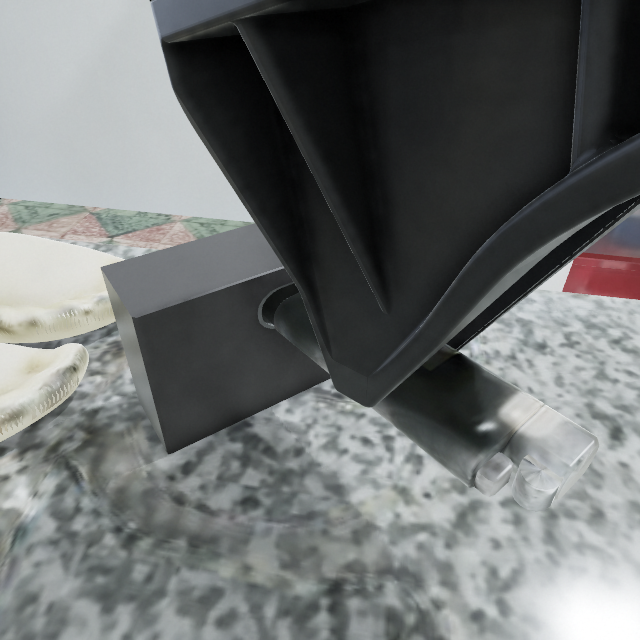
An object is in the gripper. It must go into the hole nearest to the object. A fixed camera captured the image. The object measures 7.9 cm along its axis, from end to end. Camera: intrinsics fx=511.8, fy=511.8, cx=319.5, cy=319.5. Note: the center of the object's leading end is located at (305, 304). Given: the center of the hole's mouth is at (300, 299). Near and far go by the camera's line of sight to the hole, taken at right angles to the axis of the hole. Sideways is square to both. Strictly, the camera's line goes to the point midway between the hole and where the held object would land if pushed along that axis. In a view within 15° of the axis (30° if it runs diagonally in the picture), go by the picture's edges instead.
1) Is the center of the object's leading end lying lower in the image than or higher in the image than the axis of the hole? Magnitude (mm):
0.1 mm higher
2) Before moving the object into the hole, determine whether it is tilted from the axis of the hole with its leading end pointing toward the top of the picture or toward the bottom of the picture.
down
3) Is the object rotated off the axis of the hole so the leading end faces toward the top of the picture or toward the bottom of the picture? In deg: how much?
6 degrees down
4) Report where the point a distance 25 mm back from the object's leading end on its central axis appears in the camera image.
(366, 346)
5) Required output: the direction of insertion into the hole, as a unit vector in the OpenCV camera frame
[-0.56, -0.52, 0.64]
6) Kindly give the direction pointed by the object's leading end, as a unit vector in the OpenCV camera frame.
[-0.63, -0.45, 0.64]
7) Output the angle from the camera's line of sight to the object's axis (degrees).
48
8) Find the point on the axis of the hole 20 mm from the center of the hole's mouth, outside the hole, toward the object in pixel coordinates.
(341, 337)
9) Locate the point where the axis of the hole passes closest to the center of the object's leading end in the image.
(305, 304)
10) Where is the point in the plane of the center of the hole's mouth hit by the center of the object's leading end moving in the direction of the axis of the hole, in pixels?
(300, 299)
